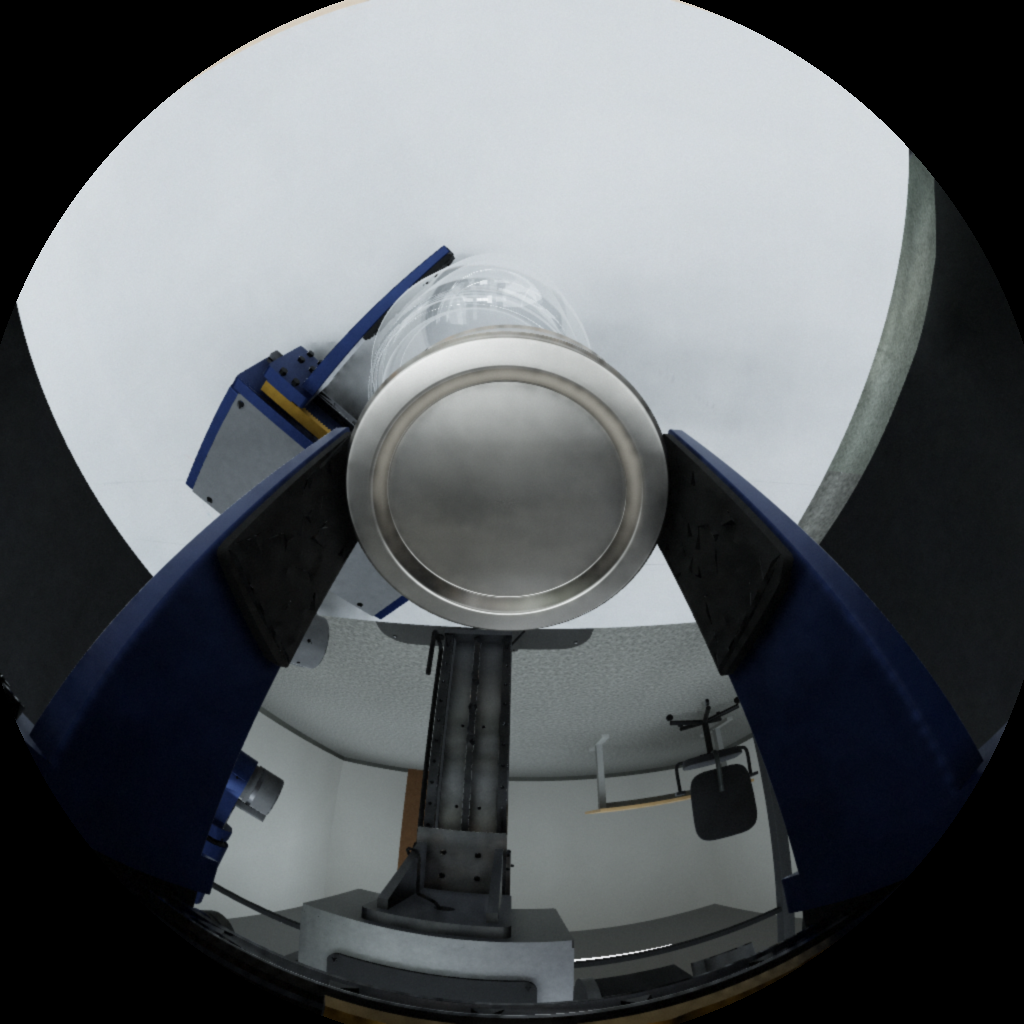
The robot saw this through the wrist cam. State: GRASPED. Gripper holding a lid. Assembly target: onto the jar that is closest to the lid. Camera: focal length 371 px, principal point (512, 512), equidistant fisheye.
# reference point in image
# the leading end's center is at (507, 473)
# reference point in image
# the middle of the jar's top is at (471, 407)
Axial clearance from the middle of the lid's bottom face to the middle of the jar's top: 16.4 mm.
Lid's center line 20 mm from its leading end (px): (505, 510)
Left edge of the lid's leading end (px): (368, 454)
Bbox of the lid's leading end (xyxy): [369, 325, 648, 586]
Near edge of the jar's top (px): (485, 298)
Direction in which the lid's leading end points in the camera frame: [0.01, -0.47, 0.88]
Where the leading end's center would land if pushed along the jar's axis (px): (509, 440)
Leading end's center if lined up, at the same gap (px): (463, 437)
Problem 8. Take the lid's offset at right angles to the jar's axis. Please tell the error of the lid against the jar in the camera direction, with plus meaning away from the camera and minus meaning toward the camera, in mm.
+8.7 mm
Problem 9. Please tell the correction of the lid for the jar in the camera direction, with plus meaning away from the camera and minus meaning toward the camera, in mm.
-8.7 mm
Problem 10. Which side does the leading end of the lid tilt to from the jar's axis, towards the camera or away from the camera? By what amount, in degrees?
Away, 14.2°
